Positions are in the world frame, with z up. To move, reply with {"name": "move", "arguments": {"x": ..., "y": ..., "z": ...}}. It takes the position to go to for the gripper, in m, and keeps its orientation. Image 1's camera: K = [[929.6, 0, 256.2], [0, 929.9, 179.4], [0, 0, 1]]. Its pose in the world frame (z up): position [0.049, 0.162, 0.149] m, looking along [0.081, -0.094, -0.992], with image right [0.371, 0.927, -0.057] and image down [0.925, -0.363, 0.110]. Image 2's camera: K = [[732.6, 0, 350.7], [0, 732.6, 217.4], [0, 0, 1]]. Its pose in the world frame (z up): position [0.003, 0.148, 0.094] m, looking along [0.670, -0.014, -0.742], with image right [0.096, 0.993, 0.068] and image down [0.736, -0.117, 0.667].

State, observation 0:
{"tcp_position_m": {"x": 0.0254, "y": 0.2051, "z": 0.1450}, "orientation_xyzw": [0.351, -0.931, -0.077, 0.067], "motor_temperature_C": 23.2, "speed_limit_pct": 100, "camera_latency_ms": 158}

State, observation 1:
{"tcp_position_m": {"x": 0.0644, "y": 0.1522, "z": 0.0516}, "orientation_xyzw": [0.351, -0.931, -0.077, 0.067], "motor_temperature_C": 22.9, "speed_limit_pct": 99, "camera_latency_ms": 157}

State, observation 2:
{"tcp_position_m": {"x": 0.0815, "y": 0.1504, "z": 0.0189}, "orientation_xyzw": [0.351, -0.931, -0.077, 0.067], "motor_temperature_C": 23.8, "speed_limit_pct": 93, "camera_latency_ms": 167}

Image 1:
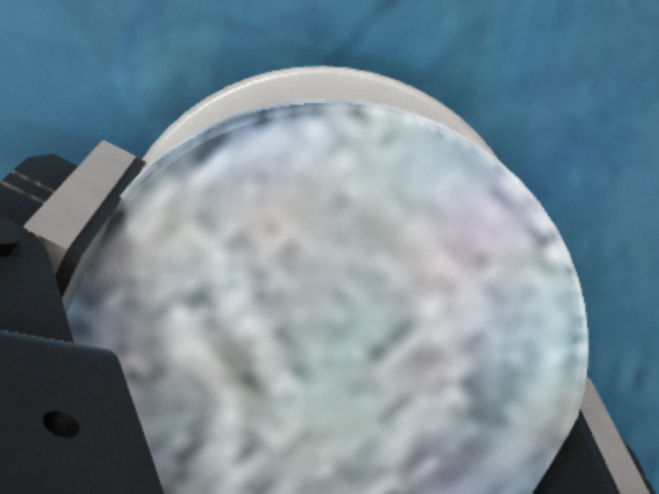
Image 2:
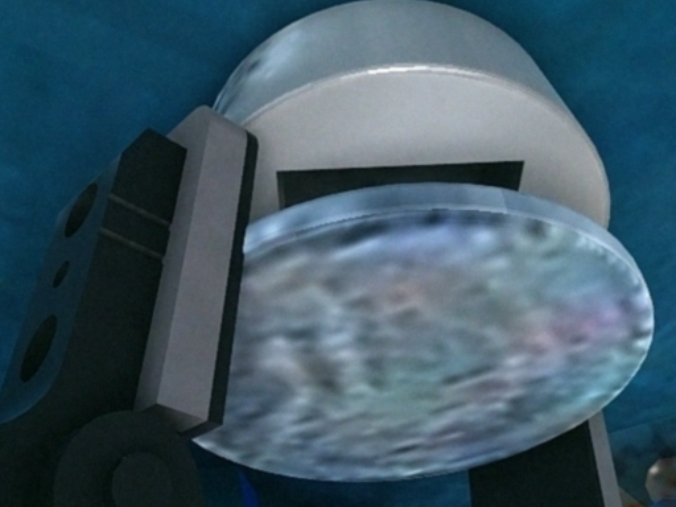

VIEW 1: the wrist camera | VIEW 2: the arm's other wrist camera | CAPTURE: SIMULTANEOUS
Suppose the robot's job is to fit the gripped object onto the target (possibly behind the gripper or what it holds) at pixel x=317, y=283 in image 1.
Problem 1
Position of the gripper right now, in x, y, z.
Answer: {"x": 0.0815, "y": 0.1504, "z": 0.0189}
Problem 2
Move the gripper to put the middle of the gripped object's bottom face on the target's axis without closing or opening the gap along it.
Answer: {"name": "move", "arguments": {"x": 0.0759, "y": 0.1520, "z": 0.0189}}
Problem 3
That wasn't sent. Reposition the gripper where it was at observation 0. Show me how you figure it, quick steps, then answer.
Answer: Now at {"x": 0.0815, "y": 0.1504, "z": 0.0189}
Move by {"x": -0.0561, "y": 0.0547, "z": 0.1261}
x: 0.0815 - 0.0561 = 0.0254
y: 0.1504 + 0.0547 = 0.2051
z: 0.0189 + 0.1261 = 0.1450
Final answer: {"name": "move", "arguments": {"x": 0.0254, "y": 0.2051, "z": 0.1450}}
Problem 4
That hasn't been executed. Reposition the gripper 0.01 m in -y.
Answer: {"name": "move", "arguments": {"x": 0.0815, "y": 0.1404, "z": 0.0189}}
